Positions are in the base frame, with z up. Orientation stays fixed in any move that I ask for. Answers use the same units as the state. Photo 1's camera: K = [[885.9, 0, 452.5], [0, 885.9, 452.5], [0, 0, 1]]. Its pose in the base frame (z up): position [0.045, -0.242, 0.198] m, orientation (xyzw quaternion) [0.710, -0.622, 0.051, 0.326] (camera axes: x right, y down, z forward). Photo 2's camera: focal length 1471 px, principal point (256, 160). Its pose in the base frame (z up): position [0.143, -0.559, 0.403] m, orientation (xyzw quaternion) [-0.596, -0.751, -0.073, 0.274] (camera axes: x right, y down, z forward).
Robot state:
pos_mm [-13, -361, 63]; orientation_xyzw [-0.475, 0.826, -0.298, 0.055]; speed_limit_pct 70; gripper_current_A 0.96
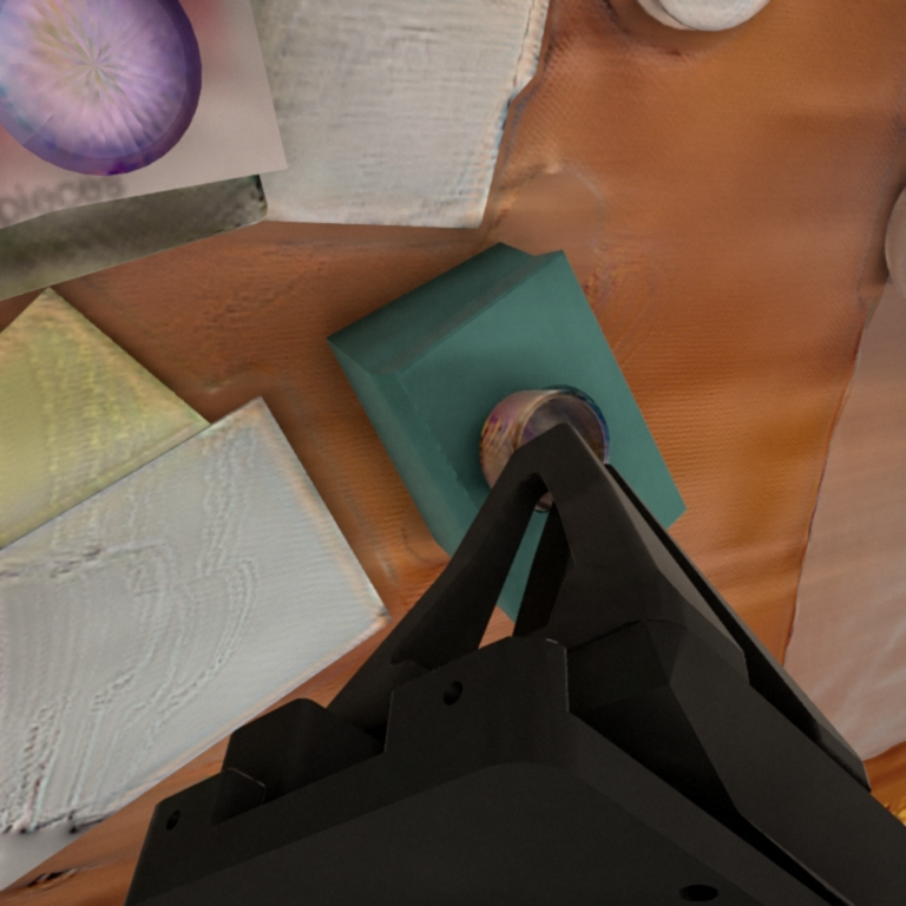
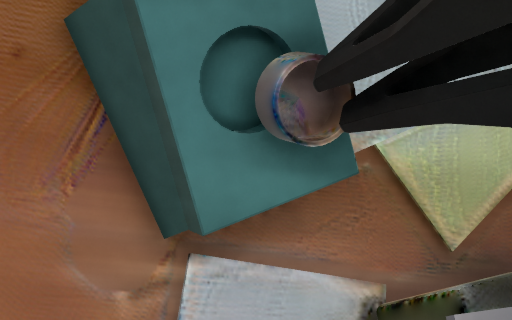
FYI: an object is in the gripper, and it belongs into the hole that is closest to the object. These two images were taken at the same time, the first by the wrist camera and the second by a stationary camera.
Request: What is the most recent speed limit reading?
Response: 70%

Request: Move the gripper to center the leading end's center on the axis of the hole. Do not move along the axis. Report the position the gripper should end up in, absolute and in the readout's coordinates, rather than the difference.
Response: [-14, -375, 63]
